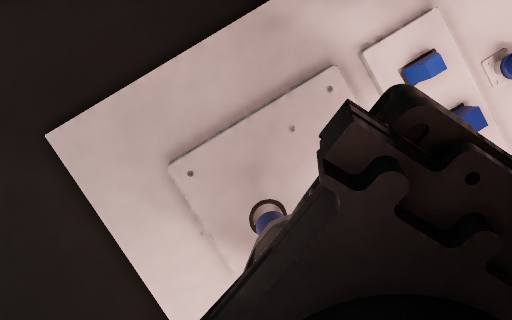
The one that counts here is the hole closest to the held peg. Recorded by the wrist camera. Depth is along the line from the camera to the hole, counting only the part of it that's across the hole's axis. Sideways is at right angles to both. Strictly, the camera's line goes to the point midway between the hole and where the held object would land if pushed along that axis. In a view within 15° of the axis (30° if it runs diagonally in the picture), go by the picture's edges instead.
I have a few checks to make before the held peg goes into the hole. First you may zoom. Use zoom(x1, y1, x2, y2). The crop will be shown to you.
zoom(220, 160, 320, 260)
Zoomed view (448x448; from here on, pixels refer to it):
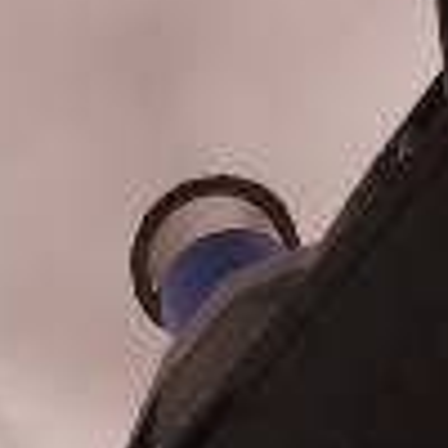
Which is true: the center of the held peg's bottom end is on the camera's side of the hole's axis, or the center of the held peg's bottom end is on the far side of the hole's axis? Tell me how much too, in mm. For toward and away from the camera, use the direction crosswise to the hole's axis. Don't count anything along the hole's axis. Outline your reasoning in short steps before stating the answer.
Leading end at (232, 297), hole at (216, 261)
Gap along the axis ≈ 31.8 mm
Pushed straight in, it lands at (199, 231)
Its miss has a component of 34.5 px towards the camera
Scale that way ≈ 7.71 px/mm
Offset = 34.5 / 7.71 = 4.5 mm
So: Camera's side, 4.5 mm
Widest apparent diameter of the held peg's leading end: 146 px
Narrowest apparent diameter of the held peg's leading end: 137 px
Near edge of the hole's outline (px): (186, 202)
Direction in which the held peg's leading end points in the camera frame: [-0.12, -0.18, 0.98]
